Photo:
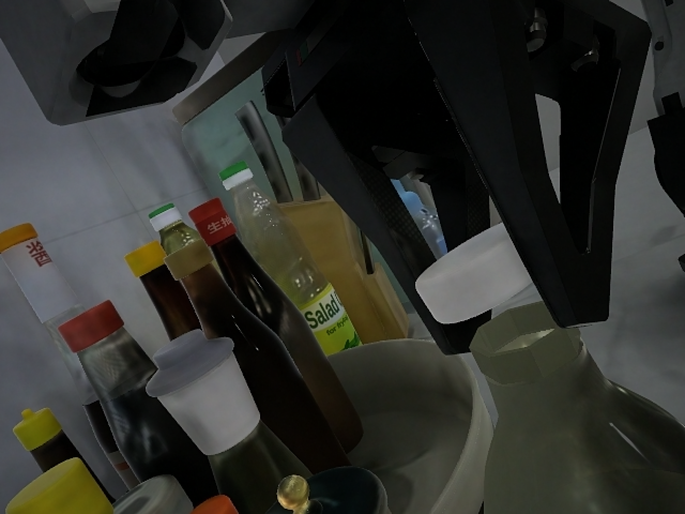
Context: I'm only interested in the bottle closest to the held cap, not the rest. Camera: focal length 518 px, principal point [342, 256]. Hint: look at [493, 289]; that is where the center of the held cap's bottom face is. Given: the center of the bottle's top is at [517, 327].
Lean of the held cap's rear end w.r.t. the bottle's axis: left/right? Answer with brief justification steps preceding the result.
Leading end at [493, 289]
10 mm back along its center line: [471, 255]
If it were straight, that would be at [476, 253]
The difference has a component of 5.2 px left
At about 4.26 px/mm, that's 5.2 / 4.26 = 1.2 mm
Its rear end leans asin(1.2 / 10) = 7° that way, so its leading end points right
Answer: Left

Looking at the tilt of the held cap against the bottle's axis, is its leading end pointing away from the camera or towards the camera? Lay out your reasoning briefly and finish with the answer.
If it were straight, the held cap would be seen about 70° from end-on
It's seen about 76° from end-on
Its rear end leans 76 - 70 = 6° away from the camera, so its leading end points towards the camera
Answer: Towards

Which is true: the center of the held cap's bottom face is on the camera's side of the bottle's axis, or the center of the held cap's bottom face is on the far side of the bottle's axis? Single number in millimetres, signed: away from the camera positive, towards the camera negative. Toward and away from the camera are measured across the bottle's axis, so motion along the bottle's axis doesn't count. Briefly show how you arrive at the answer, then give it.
Leading end at [493, 289], bottle at [517, 327]
Gap along the axis ≈ 12.4 mm
Pushed straight on, it lands at [513, 333]
Its miss has a component of 3.8 px towards the camera
Scale that way ≈ 1.74 px/mm
Offset = 3.8 / 1.74 = 2.2 mm
Answer: -2.2

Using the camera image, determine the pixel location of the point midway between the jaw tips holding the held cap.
[518, 339]

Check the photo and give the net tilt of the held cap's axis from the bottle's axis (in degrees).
9 degrees
